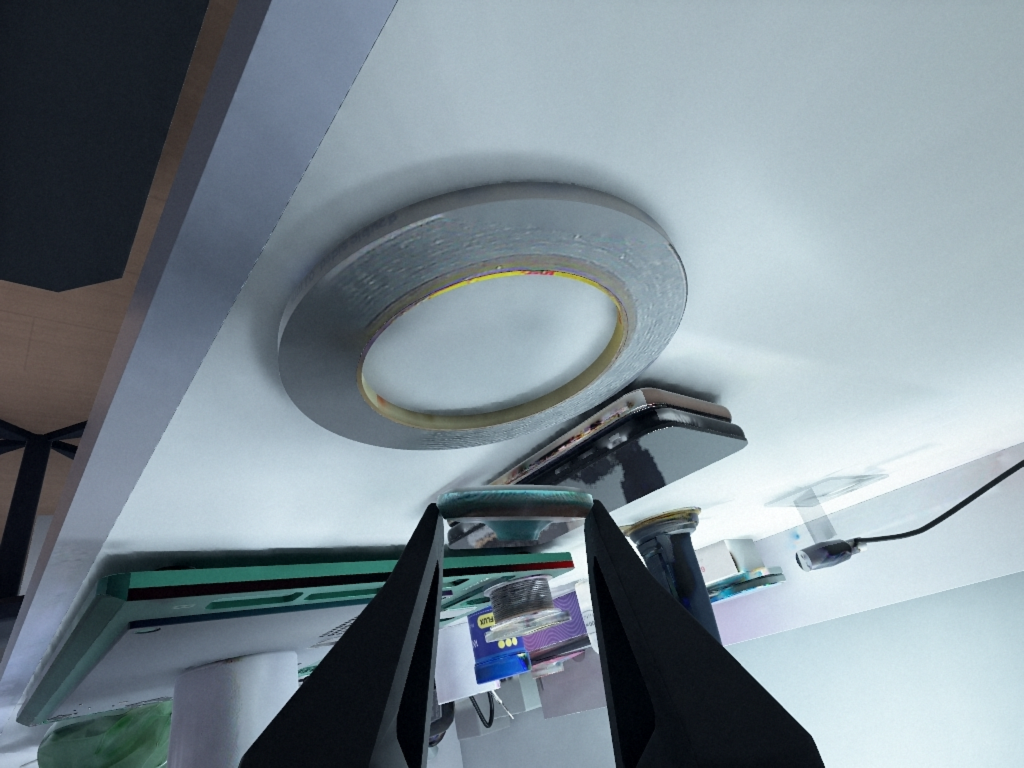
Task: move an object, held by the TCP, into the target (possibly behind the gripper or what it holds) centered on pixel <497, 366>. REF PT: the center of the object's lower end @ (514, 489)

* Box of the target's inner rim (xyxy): [362, 275, 623, 429]
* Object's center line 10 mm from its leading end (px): (514, 525)
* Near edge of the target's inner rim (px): (477, 280)
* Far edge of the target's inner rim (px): (510, 421)
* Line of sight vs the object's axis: 85°
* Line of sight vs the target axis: 58°
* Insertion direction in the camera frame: [-0.23, -0.84, 0.49]
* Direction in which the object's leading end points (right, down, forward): [-0.01, -0.96, 0.28]
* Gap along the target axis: 35.2 mm
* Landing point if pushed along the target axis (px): (488, 384)
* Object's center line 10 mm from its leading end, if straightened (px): (523, 523)
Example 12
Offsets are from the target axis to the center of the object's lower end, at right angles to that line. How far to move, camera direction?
9.1 mm toward the camera.
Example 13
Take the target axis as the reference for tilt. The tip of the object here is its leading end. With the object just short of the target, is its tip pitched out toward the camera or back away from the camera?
Out toward the camera
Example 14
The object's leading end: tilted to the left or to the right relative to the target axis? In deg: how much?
Right, 14°
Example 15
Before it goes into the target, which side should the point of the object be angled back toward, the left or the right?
It should be angled back toward the left.
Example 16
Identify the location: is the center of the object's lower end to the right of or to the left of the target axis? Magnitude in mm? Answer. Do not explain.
Left, 4.0 mm
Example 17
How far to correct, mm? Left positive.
-4.0 mm
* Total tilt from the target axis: 19°
